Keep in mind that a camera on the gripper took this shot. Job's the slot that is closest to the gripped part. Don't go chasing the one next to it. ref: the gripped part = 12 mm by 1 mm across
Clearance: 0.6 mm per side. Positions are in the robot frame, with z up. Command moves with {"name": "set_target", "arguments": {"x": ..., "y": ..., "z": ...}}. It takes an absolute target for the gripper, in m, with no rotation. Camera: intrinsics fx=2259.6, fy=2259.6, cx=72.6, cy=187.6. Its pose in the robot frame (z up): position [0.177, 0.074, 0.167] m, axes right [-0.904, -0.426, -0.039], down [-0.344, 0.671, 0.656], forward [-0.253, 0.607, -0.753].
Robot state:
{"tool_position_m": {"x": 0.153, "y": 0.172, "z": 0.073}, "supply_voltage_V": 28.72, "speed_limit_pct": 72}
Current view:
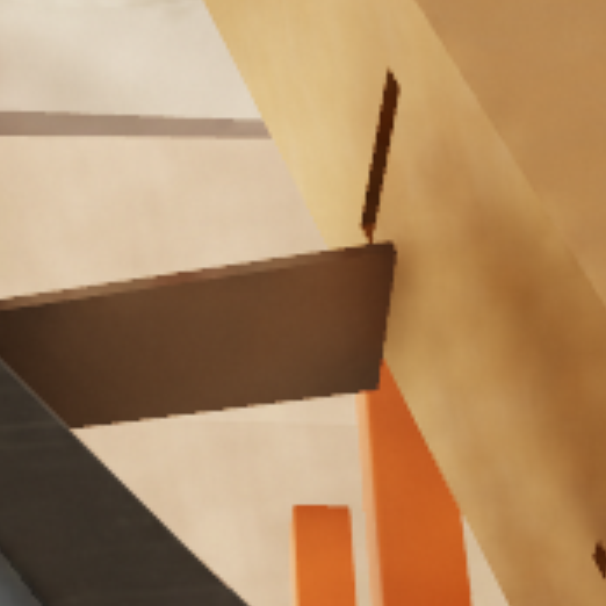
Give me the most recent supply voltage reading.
28.72 V
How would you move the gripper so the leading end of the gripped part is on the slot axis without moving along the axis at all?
{"name": "set_target", "arguments": {"x": 0.158, "y": 0.164, "z": 0.068}}
